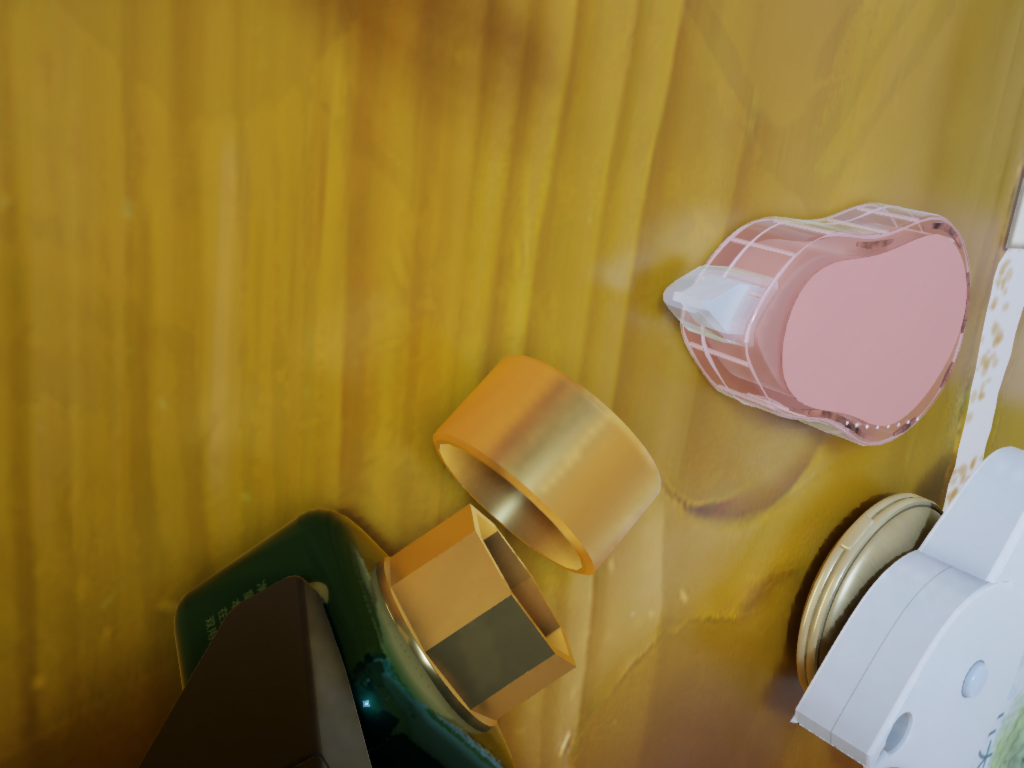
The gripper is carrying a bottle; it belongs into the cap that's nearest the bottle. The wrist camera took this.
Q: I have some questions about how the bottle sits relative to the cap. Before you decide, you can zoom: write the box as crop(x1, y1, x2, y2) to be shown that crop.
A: crop(280, 258, 790, 768)
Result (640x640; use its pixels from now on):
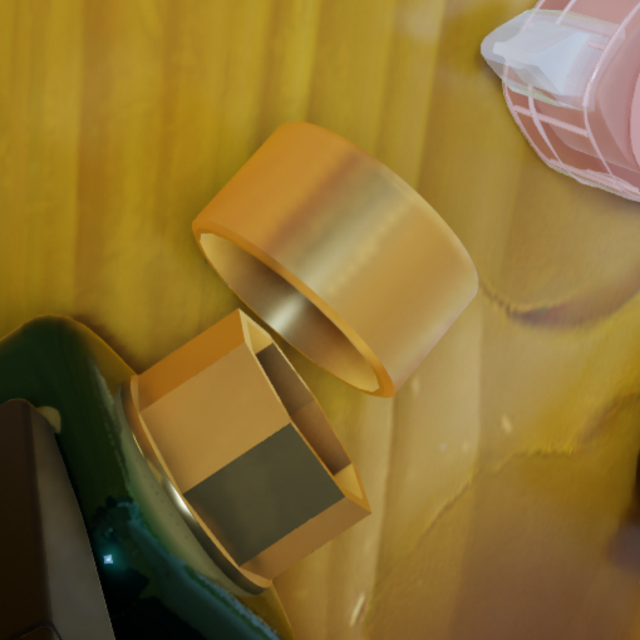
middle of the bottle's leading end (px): (307, 407)
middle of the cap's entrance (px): (287, 313)
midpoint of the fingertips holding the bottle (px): (90, 516)
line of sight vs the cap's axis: 79 degrees
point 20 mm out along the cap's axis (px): (171, 447)
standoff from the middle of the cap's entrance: 0.0081 m
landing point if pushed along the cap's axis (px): (355, 349)
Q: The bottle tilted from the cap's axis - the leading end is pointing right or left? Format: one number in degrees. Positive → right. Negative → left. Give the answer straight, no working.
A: 15
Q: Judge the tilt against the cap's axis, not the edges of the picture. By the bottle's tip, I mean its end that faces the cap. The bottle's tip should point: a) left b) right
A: a
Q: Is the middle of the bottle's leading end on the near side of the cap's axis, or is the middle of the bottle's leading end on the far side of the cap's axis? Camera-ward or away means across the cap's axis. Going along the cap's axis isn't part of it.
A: near side
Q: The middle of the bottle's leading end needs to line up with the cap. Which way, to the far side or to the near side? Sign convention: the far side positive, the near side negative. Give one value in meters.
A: 0.0095
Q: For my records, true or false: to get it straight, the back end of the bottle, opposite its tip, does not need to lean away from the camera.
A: True
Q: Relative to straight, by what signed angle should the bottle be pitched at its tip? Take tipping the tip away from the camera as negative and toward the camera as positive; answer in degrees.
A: -16°
